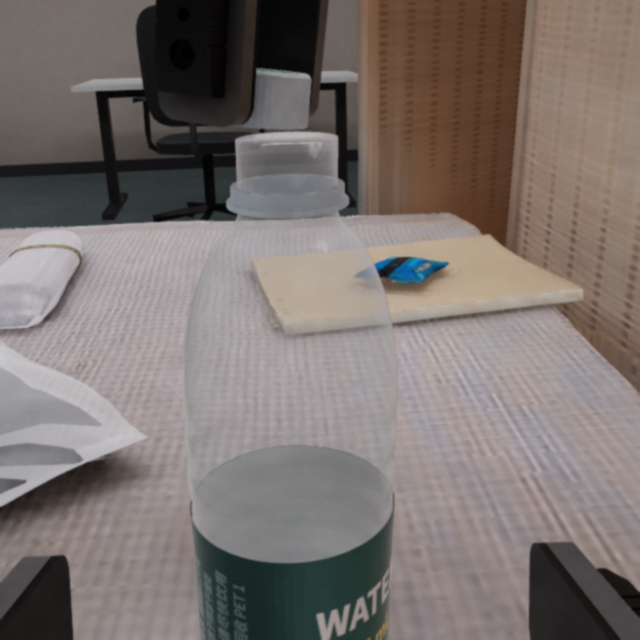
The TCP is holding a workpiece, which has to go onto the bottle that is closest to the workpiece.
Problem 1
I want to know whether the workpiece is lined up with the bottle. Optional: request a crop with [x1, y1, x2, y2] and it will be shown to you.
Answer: [150, 0, 450, 300]
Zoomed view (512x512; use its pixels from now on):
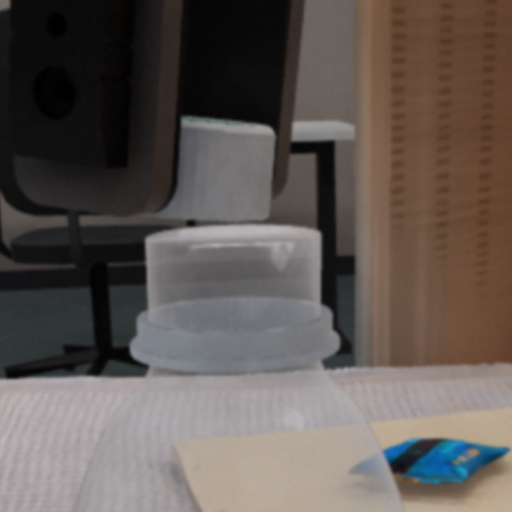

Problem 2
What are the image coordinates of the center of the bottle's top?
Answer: (233, 235)

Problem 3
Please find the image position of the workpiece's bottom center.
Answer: (165, 208)

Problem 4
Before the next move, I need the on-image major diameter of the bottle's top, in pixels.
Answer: 176 px

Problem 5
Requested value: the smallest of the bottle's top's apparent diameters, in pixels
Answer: 22 px

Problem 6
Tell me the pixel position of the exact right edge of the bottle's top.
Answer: (321, 231)

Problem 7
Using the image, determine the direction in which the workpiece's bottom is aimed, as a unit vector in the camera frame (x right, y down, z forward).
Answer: [-0.09, 0.94, 0.33]

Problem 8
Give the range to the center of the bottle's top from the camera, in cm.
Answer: 19.8 cm

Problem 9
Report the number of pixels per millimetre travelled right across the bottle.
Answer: 6.8

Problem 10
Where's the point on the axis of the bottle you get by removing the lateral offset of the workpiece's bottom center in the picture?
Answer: (232, 208)

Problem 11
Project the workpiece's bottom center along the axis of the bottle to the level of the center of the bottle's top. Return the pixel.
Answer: (167, 234)

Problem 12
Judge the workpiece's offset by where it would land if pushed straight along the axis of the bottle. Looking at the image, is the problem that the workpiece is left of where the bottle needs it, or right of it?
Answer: It's left of it.

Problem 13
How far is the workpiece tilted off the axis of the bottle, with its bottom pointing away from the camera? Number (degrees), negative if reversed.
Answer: -1

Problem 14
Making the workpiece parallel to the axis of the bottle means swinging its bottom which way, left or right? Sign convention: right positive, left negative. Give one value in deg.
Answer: 7

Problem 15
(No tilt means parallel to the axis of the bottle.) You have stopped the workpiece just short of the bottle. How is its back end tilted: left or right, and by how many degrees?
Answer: Right, 7°

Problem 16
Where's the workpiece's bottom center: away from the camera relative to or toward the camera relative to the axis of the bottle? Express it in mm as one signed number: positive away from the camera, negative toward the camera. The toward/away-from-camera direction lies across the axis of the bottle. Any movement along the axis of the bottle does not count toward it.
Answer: 4.1

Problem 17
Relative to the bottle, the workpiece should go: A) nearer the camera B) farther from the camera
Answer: A
